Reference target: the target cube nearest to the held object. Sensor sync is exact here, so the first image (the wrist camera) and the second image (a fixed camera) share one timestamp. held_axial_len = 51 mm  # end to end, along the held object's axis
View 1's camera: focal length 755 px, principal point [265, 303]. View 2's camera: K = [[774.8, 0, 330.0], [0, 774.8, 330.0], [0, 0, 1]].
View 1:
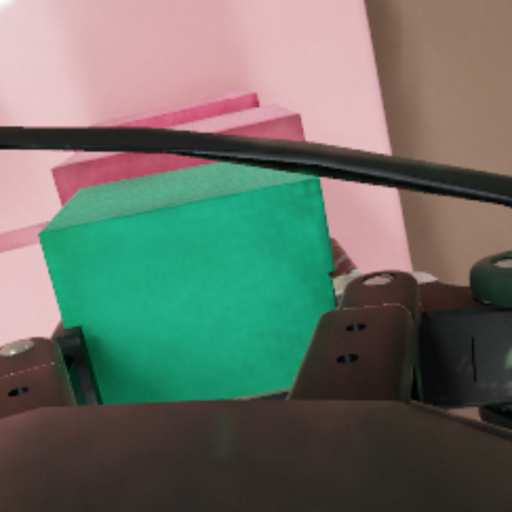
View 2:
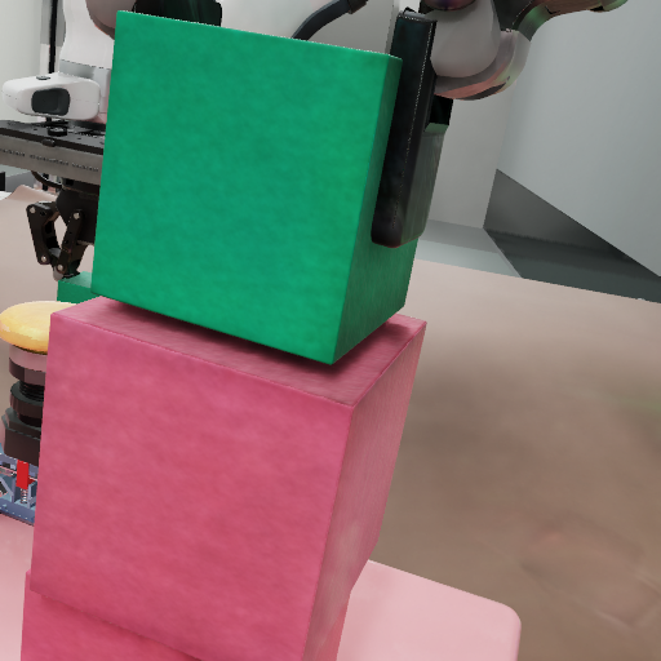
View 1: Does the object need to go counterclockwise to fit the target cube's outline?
Yes
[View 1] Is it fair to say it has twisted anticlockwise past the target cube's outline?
No
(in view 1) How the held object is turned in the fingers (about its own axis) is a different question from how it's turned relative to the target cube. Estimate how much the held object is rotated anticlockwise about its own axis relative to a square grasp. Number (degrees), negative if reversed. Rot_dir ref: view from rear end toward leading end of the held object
-1
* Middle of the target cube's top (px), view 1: [205, 263]
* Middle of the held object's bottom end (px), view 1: [205, 267]
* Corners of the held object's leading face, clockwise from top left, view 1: [79, 188], [288, 148], [320, 339], [127, 378]
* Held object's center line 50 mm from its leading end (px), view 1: [209, 337]
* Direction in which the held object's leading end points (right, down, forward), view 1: [-0.09, -0.29, 0.95]
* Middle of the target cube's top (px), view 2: [260, 316]
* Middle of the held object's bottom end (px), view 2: [261, 301]
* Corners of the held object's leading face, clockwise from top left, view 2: [88, 293], [213, 255], [405, 307], [331, 366]
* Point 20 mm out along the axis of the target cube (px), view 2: [273, 221]
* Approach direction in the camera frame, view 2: [-0.17, 0.94, 0.30]
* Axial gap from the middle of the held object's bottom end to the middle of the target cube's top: 3 mm
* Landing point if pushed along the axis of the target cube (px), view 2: [259, 316]
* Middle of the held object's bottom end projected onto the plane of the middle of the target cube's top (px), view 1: [205, 264]
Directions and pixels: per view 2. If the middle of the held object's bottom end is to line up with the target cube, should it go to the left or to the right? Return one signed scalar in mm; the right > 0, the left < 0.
0
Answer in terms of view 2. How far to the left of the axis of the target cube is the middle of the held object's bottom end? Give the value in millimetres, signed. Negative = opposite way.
0
